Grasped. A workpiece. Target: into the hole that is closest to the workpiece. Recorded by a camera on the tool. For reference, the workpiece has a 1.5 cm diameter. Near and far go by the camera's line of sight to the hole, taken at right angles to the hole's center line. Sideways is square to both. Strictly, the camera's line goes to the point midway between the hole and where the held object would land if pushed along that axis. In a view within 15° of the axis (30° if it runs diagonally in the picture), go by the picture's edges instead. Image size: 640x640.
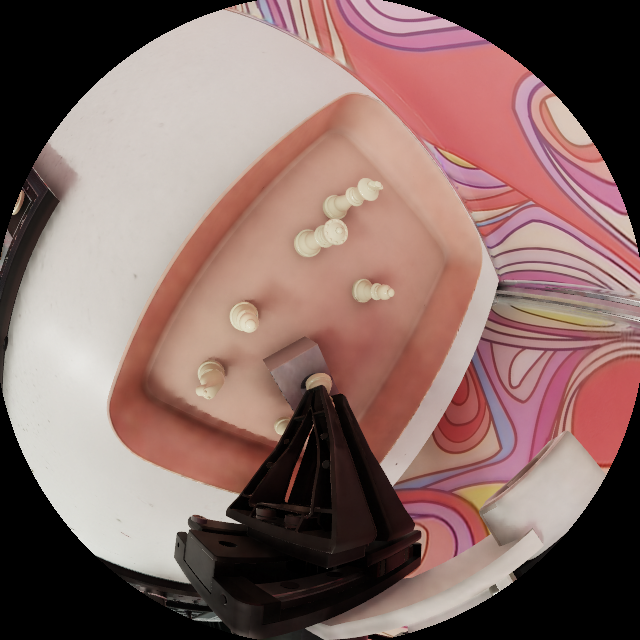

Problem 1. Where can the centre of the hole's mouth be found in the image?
(313, 385)

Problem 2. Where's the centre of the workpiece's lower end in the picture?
(318, 382)

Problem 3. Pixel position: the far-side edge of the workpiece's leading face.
(325, 388)

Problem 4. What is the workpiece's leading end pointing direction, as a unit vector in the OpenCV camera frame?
[-0.22, -0.48, 0.85]

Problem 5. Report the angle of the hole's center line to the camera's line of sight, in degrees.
34

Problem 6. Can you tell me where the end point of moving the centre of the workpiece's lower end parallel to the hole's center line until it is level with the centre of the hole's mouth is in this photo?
(314, 378)

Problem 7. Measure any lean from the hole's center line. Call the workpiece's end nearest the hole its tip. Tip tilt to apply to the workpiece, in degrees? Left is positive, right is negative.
+20°

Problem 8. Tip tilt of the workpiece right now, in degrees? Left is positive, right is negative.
-20°

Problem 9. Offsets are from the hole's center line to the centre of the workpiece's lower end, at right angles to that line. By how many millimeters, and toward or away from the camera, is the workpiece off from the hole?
3.3 mm toward the camera.

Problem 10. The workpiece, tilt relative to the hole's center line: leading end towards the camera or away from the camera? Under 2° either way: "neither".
Towards

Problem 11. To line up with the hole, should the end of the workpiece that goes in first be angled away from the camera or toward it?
away
